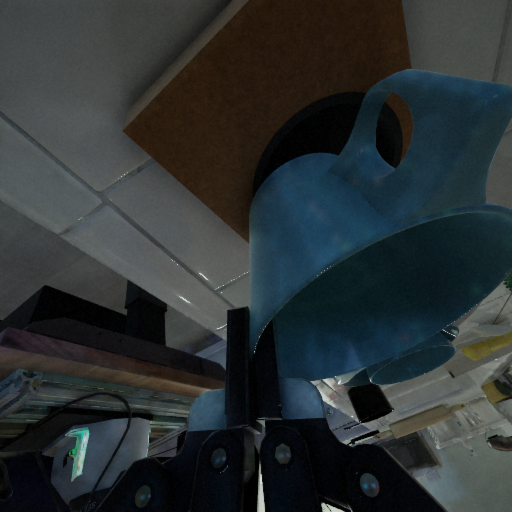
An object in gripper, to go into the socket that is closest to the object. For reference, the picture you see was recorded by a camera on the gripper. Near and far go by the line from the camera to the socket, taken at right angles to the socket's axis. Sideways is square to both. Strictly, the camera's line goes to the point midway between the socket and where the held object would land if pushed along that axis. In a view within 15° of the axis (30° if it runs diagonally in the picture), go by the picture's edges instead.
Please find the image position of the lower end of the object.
(303, 207)

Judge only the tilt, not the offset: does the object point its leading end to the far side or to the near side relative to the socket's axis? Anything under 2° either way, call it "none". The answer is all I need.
none

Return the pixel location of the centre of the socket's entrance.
(328, 182)

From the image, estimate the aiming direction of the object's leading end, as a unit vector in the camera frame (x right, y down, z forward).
[-0.26, -0.69, 0.68]

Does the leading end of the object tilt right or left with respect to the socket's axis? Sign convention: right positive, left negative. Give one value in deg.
0

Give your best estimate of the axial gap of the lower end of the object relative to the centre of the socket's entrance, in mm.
1

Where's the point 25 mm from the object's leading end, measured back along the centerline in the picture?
(323, 236)

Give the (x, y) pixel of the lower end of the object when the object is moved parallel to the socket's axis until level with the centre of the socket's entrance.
(302, 206)
